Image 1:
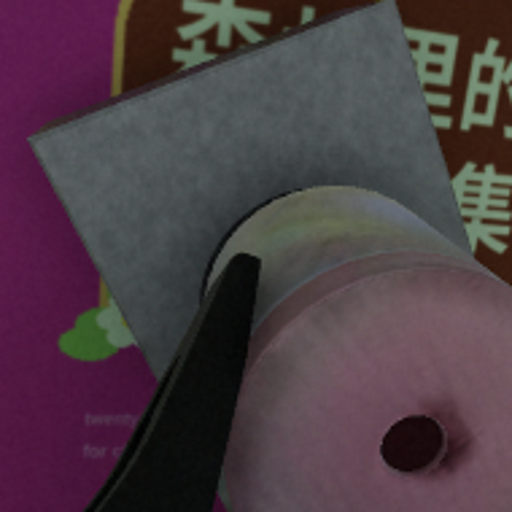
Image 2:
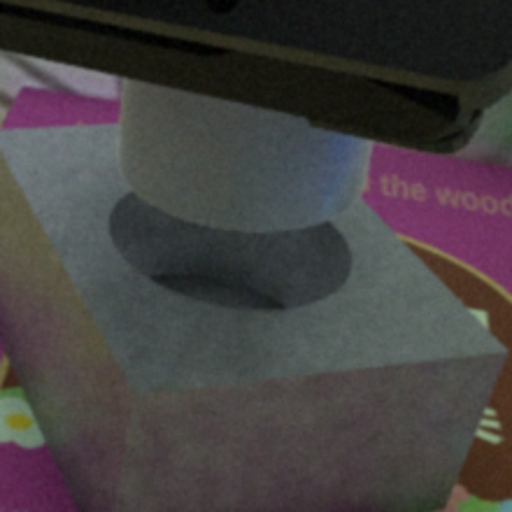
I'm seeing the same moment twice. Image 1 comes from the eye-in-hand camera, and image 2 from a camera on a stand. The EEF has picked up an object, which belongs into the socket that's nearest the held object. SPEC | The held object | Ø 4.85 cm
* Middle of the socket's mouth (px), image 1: (317, 302)
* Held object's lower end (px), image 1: (331, 308)
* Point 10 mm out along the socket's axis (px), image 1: (329, 317)
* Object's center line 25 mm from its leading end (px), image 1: (359, 356)
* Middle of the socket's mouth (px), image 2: (229, 238)
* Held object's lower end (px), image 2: (238, 170)
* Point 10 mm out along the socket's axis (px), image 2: (239, 195)
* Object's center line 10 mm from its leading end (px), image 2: (244, 125)
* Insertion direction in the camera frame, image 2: [-0.09, 0.81, 0.58]
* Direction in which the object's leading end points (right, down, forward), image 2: [-0.01, 0.81, 0.58]
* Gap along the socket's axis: 14 mm
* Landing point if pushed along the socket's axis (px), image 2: (225, 229)
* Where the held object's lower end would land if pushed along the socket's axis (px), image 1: (313, 288)
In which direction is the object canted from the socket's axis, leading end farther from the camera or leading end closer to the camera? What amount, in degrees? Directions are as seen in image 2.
1 degree farther
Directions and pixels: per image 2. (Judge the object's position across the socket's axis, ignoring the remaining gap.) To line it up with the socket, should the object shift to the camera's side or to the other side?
the camera's side
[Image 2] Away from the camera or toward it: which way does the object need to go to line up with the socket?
toward
